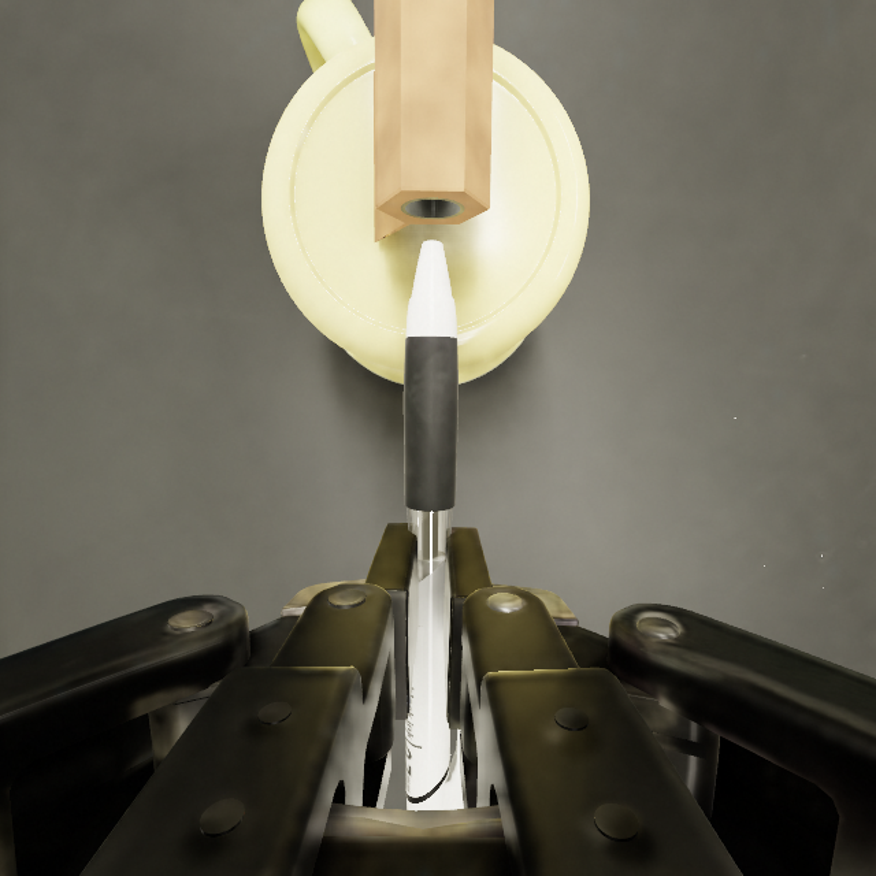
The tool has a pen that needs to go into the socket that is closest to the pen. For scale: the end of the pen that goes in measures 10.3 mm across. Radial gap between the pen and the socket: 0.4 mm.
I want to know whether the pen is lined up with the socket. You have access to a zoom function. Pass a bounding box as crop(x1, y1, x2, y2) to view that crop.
crop(270, 120, 570, 420)
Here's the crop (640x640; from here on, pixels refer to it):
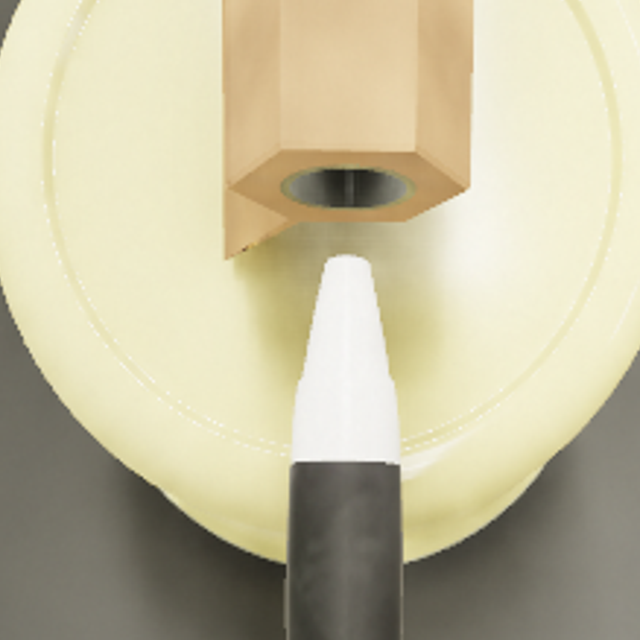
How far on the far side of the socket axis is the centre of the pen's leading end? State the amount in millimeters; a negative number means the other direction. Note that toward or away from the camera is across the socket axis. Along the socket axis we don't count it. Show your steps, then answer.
Leading end at (347, 261), socket at (348, 189)
Gap along the axis ≈ 7.3 mm
Pushed straight in, it lands at (347, 179)
Its miss has a component of 10.2 px nearer to the camera
Scale that way ≈ 3.68 px/mm
Offset = 10.2 / 3.68 = 2.8 mm
Final answer: -2.8
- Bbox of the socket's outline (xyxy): [289, 168, 406, 208]
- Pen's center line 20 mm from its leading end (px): (345, 479)
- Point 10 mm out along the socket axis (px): (347, 298)
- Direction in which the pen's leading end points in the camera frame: [0.01, -0.99, -0.12]
